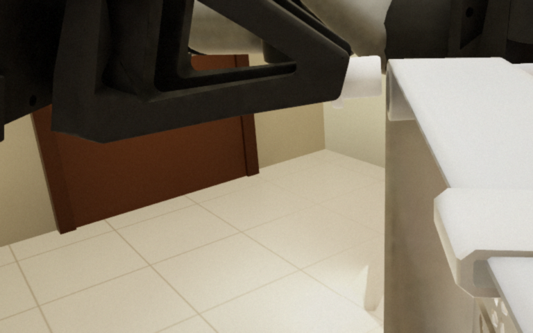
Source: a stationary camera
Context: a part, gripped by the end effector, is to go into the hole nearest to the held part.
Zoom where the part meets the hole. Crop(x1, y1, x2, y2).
crop(300, 30, 430, 160)
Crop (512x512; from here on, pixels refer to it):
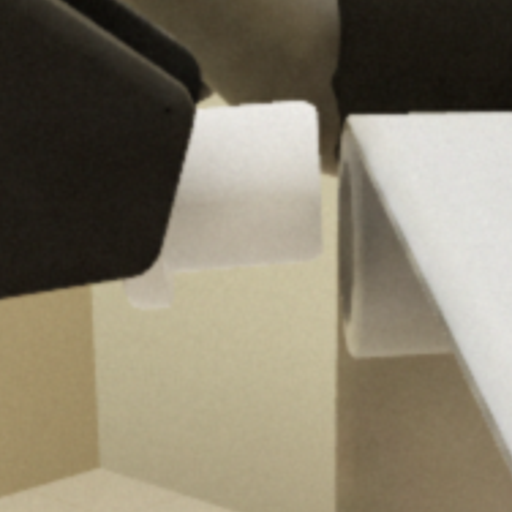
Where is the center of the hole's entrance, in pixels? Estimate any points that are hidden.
(347, 243)
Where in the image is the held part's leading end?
(319, 180)
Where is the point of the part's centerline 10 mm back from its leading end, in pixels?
(195, 190)
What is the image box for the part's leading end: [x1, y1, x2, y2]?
[315, 100, 323, 260]
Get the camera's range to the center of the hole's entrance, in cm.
17.8 cm
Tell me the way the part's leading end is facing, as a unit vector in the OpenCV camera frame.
[0.98, -0.05, -0.21]
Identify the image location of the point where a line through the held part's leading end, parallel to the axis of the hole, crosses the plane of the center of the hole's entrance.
(347, 179)
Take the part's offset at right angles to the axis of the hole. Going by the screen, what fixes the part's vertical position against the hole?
Bring it lower
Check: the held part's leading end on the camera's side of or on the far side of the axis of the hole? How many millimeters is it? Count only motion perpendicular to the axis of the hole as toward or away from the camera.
Unclear from this view: probably between 5.0 mm to the camera's side and 9.0 mm to the far side. I'd look again from closer, or from another side.
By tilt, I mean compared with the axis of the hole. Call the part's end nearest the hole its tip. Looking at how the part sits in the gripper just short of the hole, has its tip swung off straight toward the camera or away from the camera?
Its tip has swung 2.7° toward the camera.
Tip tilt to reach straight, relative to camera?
2.7° away from the camera.
